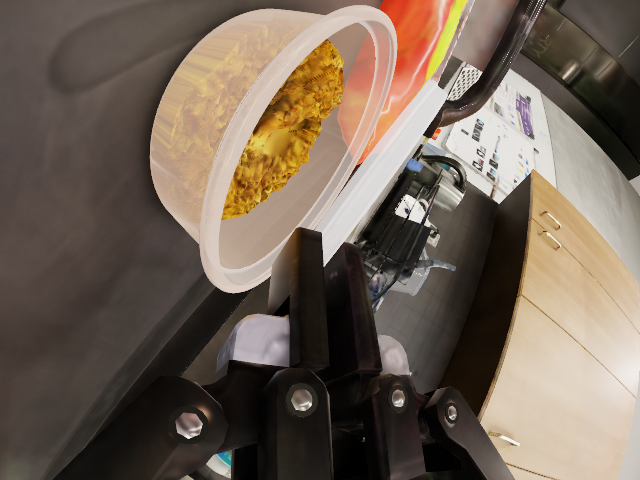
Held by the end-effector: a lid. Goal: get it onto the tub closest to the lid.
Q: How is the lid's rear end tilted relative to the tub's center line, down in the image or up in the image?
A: down
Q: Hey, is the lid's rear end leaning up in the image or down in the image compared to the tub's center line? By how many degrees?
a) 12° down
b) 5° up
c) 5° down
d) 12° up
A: c
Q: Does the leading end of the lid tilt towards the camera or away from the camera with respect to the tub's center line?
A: towards
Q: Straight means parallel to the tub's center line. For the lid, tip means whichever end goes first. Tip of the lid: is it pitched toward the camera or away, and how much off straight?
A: Toward, 6°
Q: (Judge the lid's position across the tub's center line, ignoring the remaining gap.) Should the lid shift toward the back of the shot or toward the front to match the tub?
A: Toward the front
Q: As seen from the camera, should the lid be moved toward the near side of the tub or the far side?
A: near
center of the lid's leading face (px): (357, 188)
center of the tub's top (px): (325, 164)
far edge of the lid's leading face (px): (361, 189)
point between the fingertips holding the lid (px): (314, 253)
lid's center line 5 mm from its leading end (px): (365, 194)
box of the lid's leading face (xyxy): [276, 80, 433, 292]
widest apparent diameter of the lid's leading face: 263 px
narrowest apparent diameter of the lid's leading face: 14 px
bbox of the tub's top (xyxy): [208, 9, 399, 294]
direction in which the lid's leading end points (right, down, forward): [-0.80, -0.60, 0.04]
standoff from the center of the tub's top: 10.9 mm
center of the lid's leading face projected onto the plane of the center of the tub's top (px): (337, 176)
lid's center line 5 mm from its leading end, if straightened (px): (366, 193)
